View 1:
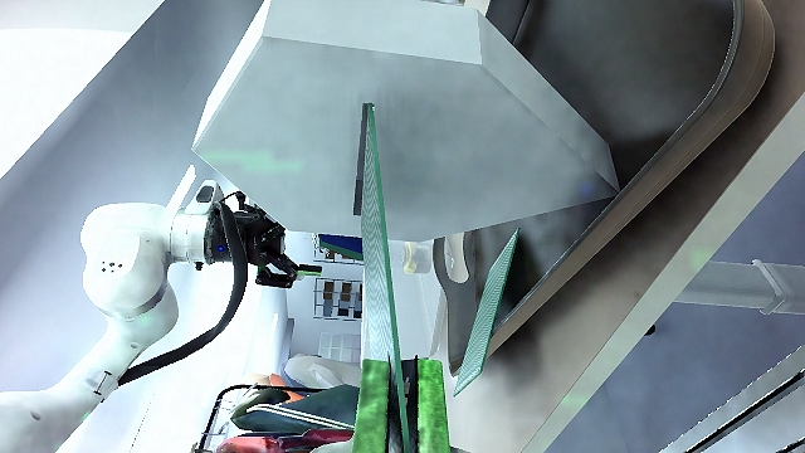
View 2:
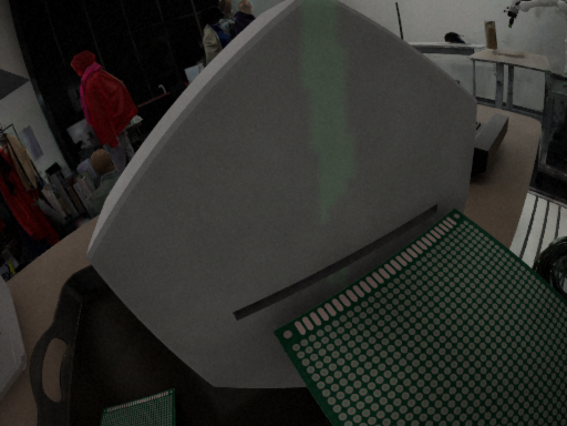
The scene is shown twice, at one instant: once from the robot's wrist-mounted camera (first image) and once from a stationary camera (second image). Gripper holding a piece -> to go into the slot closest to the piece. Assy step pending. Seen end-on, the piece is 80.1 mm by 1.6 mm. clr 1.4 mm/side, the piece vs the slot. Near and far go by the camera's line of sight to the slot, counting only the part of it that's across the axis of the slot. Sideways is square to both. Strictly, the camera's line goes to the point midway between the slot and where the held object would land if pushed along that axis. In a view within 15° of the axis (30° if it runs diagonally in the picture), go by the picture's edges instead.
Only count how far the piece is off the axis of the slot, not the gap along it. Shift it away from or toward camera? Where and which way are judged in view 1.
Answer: Away
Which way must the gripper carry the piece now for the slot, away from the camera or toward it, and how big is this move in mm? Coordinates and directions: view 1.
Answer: Away from the camera, 6.9 mm.
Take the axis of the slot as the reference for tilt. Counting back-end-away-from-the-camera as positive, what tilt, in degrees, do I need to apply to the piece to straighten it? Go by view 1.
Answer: 3.0 degrees
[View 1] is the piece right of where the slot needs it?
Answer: yes
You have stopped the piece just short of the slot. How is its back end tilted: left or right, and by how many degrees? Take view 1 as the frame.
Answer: Right, 7.4°
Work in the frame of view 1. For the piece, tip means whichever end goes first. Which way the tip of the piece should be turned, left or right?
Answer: It should be turned to the right.
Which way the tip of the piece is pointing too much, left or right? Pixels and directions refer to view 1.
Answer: It points too much to the left.
